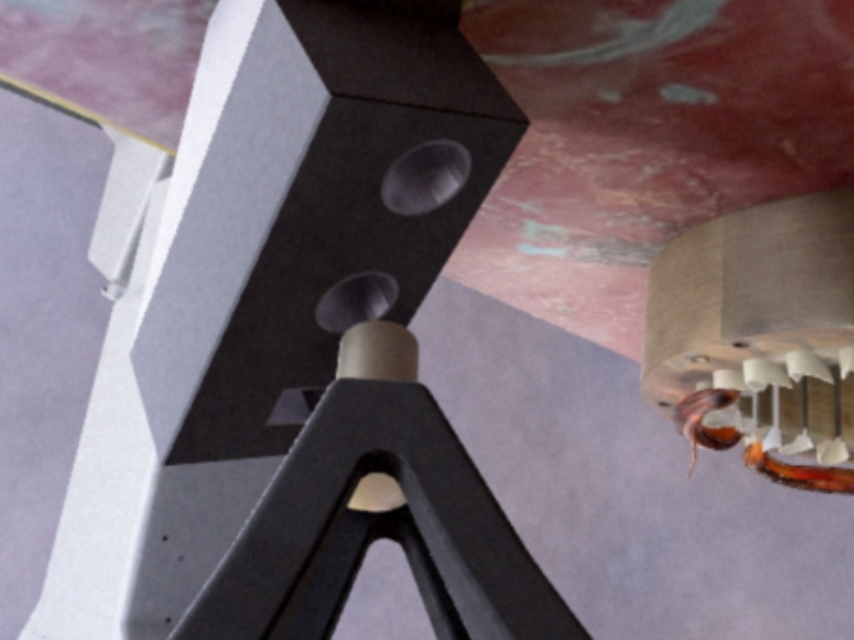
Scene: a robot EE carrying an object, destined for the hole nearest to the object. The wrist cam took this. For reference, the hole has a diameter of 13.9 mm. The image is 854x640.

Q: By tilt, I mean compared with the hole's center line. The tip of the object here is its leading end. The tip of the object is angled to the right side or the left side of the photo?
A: It is angled to the right side.
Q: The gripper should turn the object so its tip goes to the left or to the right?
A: So the tip goes to the left.
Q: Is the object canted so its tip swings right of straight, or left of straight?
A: Right
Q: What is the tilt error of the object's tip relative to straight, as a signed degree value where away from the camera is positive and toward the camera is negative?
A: +10°
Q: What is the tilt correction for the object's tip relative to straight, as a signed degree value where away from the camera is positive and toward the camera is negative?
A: -10°
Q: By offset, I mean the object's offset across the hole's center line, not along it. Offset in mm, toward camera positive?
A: 2 mm
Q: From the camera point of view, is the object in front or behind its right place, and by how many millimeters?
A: In front, 2 mm
